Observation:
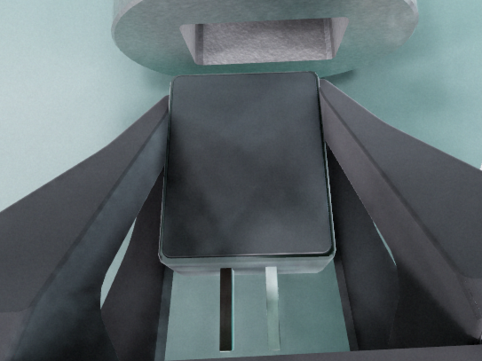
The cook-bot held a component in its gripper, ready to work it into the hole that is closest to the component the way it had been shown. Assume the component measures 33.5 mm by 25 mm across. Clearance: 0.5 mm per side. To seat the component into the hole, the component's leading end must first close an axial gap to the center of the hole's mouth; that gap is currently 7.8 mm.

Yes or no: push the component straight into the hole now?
No. Tilt the component's rear end 11° further from the camera, pivoting on its leading end. Move the component 4.8 mm to the right and 13.6 mm nearer to the camera. Then slide it straight in.
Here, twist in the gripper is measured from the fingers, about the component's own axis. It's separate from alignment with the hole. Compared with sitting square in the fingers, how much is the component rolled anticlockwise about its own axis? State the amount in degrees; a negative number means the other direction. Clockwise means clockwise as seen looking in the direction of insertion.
0
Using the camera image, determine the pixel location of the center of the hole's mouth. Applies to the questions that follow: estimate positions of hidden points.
[264, 44]
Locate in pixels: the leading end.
[246, 93]
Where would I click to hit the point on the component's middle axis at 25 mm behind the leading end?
[247, 195]
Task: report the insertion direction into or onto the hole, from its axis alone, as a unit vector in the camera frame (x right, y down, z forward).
[-0.04, -0.95, 0.31]
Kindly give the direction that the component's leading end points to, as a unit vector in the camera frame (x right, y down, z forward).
[-0.02, -0.88, 0.48]
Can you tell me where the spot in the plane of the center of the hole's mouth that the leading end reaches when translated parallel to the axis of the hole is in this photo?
[245, 64]
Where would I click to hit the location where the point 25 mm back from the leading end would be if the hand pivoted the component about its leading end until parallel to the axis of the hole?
[249, 198]
